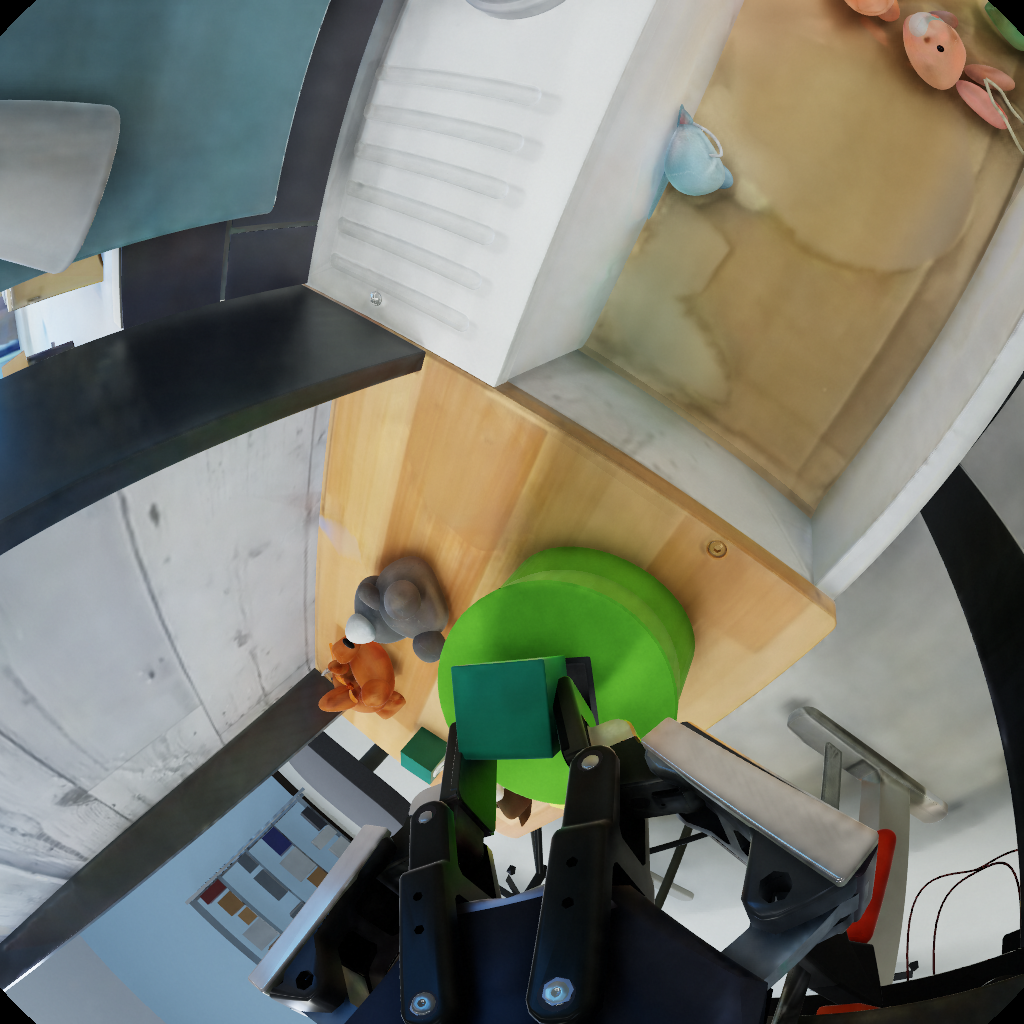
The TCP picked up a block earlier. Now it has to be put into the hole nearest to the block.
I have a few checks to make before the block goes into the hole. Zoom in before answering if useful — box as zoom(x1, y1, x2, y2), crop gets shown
zoom(460, 580, 650, 770)
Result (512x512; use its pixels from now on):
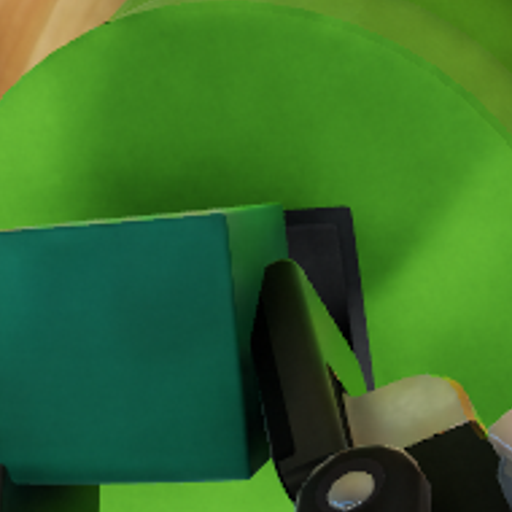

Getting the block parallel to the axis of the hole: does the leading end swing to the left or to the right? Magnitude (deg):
right, 2°

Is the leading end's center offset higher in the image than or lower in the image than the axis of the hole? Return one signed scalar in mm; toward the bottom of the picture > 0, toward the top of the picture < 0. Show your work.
Leading end at (184,323), hole at (239,334)
Gap along the axis ≈ 7.1 mm
Pushed straight in, it lands at (201,303)
Its miss has a component of 26.2 px toward the top of the picture
Scale that way ≈ 6.7 px/mm
Offset = 26.2 / 6.7 = 3.9 mm
So: -3.9

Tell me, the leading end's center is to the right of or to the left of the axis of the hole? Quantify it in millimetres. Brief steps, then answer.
Leading end at (184,323), hole at (239,334)
Gap along the axis ≈ 7.1 mm
Pushed straight in, it lands at (201,303)
Its miss has a component of 38.9 px to the left
Scale that way ≈ 7.27 px/mm
Offset = 38.9 / 7.27 = 5.4 mm
So: left, 5.4 mm

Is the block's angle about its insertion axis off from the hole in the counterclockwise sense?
Yes.

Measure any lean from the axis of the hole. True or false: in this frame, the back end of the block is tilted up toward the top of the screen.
True

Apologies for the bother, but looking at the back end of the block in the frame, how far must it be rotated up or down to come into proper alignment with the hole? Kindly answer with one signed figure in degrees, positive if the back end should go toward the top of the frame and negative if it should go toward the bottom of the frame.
-17°

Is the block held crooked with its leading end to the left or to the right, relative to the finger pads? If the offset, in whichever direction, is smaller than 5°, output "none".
none
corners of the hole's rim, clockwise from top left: (116,233), (336,222), (364,431), (151,431)
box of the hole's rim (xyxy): [116, 222, 364, 431]
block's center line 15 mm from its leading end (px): (148,339)
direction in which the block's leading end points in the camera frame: [0.32, 0.24, 0.92]
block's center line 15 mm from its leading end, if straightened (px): (142,372)
